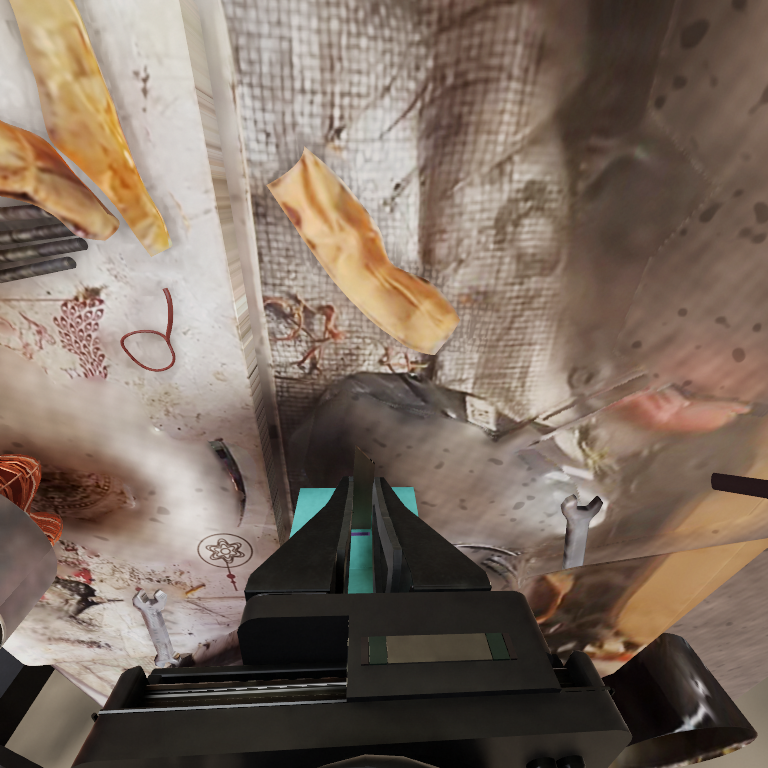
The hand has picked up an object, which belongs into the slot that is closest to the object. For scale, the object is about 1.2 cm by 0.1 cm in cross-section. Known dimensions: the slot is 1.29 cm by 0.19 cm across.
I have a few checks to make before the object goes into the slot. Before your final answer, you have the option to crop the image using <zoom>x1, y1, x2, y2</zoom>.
<zoom>310, 480, 410, 580</zoom>
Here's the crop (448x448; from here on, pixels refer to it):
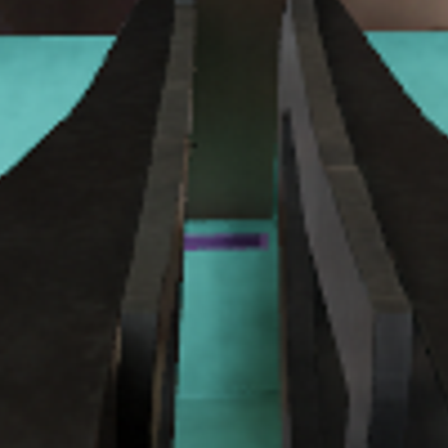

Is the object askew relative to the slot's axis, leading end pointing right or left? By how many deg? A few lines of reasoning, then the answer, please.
Leading end at (223, 217)
30 mm back along its center line: (229, 66)
If it were straight, that would be at (225, 47)
The difference has a component of 4.8 px right
At about 8.89 px/mm, that's 4.8 / 8.89 = 0.5 mm
Its tail end leans asin(0.5 / 30) = 1° that way, so its leading end points left
Answer: Left, 1°

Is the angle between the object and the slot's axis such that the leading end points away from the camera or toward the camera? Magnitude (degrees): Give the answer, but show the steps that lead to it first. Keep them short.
Leading end at (223, 217)
30 mm back along its center line: (229, 66)
If it were straight, that would be at (225, 47)
The difference has a component of 18.8 px toward the camera
At about 6.99 px/mm, that's 18.8 / 6.99 = 2.7 mm
Its tail end leans asin(2.7 / 30) = 5° that way, so its leading end points away from the camera
Answer: Away, 5°

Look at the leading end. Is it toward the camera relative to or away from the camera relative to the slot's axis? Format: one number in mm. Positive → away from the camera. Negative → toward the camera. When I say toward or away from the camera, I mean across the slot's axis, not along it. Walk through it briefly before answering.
Leading end at (223, 217), slot at (208, 242)
Gap along the axis ≈ 1.2 mm
Pushed straight in, it lands at (223, 223)
Its miss has a component of 18.4 px away from the camera
Scale that way ≈ 7.23 px/mm
Offset = 18.4 / 7.23 = 2.5 mm
Answer: +2.5
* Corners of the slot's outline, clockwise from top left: (156, 236), (260, 234), (261, 248), (155, 250)
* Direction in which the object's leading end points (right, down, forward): [-0.07, 0.82, 0.57]
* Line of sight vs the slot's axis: 35°
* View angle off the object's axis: 31°
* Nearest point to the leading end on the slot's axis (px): (208, 236)
